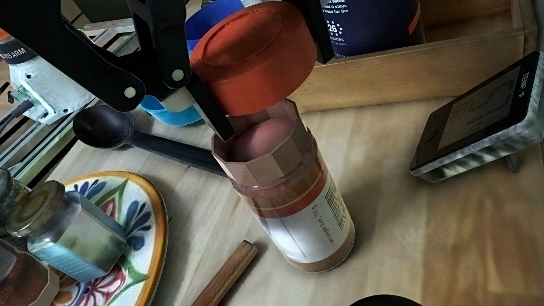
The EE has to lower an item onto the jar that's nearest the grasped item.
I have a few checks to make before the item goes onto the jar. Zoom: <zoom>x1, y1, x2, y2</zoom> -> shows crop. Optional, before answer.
<zoom>150, 0, 420, 270</zoom>
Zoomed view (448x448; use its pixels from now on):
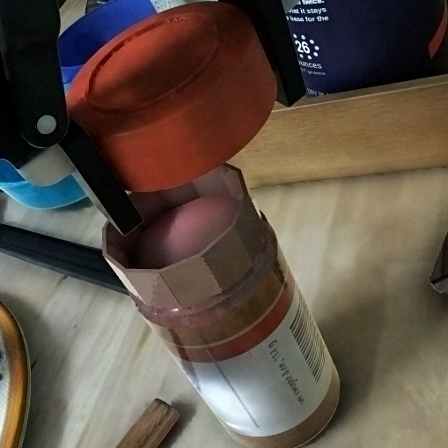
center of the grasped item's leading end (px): [182, 118]
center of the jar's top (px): [171, 212]
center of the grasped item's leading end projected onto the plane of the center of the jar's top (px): [217, 187]
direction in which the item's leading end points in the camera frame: [0.39, 0.61, 0.69]
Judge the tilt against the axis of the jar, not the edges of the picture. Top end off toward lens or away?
toward
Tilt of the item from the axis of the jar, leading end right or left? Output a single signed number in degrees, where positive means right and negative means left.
1
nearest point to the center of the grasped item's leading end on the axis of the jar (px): [132, 146]
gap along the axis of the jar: 27.3 mm
